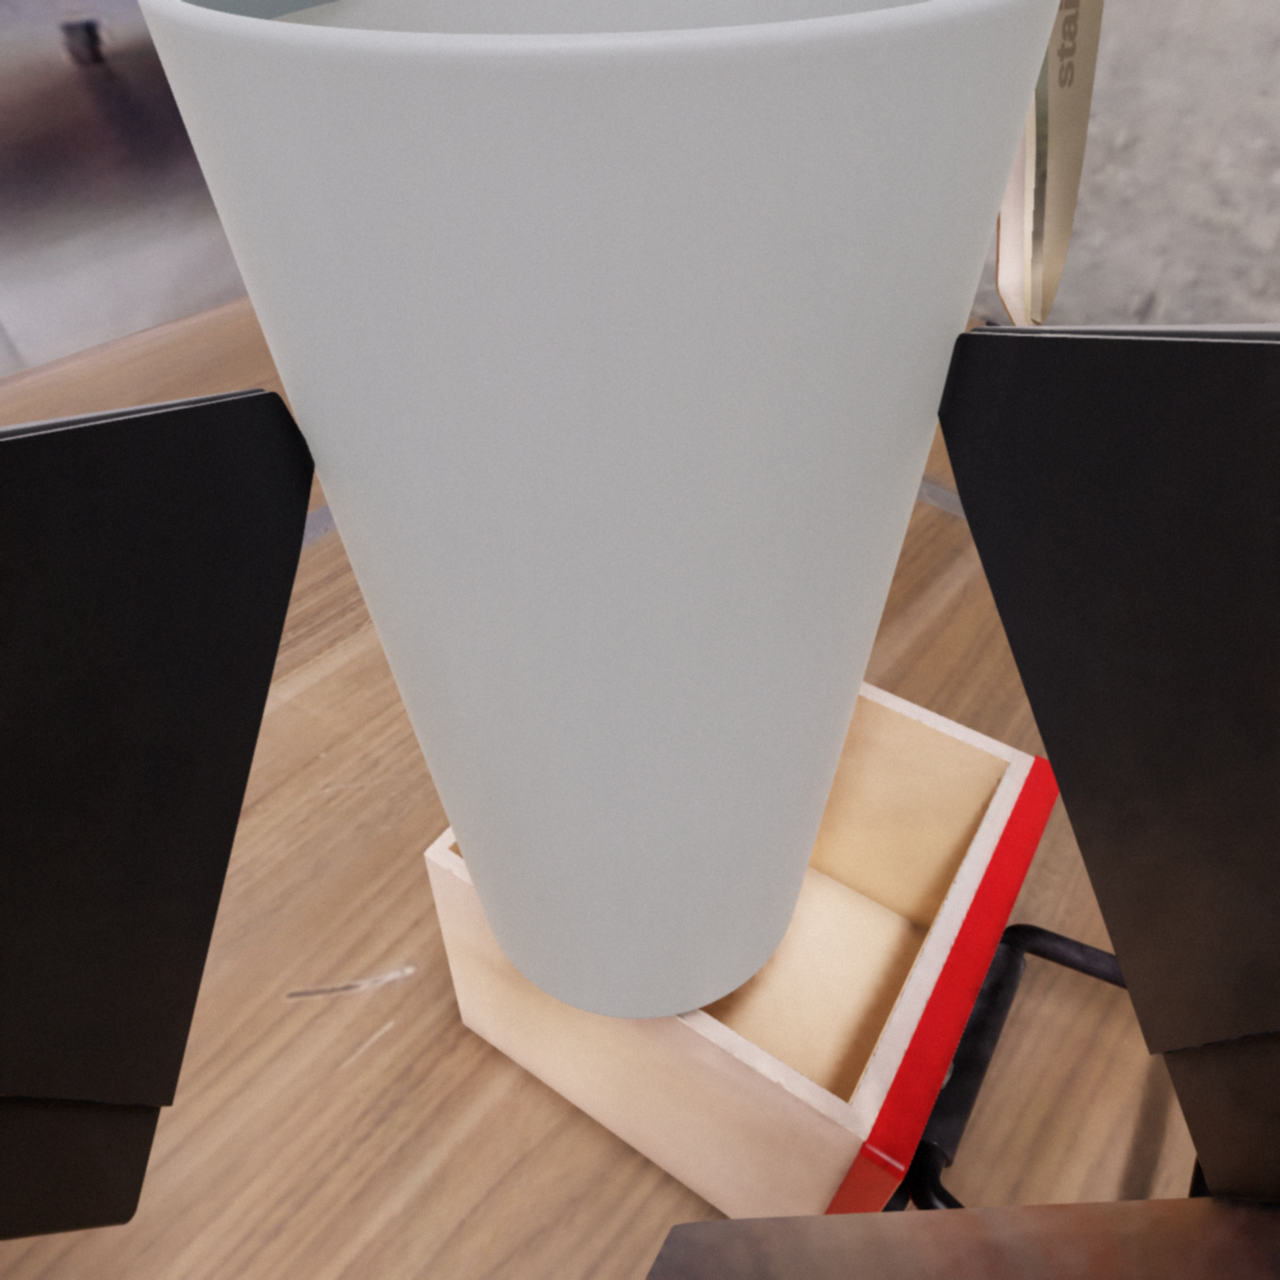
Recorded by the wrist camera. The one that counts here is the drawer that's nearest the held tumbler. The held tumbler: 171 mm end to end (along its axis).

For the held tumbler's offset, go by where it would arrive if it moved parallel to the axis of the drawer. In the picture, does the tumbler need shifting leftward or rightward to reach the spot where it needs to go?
It needs shifting rightward.
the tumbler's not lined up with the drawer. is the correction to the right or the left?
to the right
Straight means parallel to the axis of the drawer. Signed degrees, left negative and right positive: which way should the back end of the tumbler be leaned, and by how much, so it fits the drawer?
+3°
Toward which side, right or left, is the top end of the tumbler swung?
left
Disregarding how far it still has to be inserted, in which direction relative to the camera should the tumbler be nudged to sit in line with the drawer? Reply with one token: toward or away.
away
